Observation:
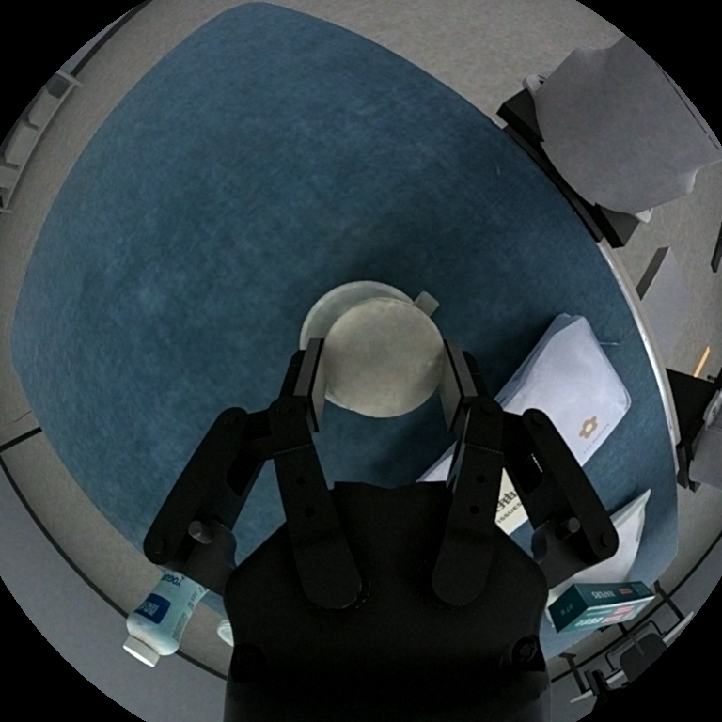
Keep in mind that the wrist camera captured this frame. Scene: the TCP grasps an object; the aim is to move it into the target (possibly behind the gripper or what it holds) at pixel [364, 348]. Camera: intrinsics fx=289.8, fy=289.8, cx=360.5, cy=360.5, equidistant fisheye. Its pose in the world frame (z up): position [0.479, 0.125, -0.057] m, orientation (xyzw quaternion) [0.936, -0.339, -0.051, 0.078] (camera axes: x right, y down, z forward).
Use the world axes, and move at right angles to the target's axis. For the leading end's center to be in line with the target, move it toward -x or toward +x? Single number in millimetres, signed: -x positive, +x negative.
7.5

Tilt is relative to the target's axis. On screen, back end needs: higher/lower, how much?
Higher, 6.5°

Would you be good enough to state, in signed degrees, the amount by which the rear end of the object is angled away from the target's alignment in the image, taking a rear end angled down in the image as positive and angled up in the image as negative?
+6.5°

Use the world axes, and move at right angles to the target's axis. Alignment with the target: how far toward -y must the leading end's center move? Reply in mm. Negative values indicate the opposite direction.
-5.1

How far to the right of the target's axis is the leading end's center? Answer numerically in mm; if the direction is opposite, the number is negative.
9.1

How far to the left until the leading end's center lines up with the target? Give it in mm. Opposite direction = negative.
9.1

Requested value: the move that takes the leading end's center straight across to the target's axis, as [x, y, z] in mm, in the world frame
[-7.5, 5.1, 0.0]

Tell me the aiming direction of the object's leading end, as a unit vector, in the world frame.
[0.06, 0.09, -0.99]

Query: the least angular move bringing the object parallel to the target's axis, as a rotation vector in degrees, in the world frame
[-5, 4, 0]

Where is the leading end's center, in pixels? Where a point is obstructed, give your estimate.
x=382, y=351

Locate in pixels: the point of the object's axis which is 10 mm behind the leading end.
x=383, y=356

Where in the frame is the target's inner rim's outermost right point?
x=426, y=349

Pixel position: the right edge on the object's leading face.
x=434, y=351

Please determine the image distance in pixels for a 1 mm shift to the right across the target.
1.8

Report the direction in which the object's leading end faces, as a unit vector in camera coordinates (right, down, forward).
[0.03, -0.29, 0.96]

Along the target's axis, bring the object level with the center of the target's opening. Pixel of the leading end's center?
x=381, y=347

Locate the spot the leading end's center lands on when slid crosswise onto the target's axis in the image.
x=364, y=352
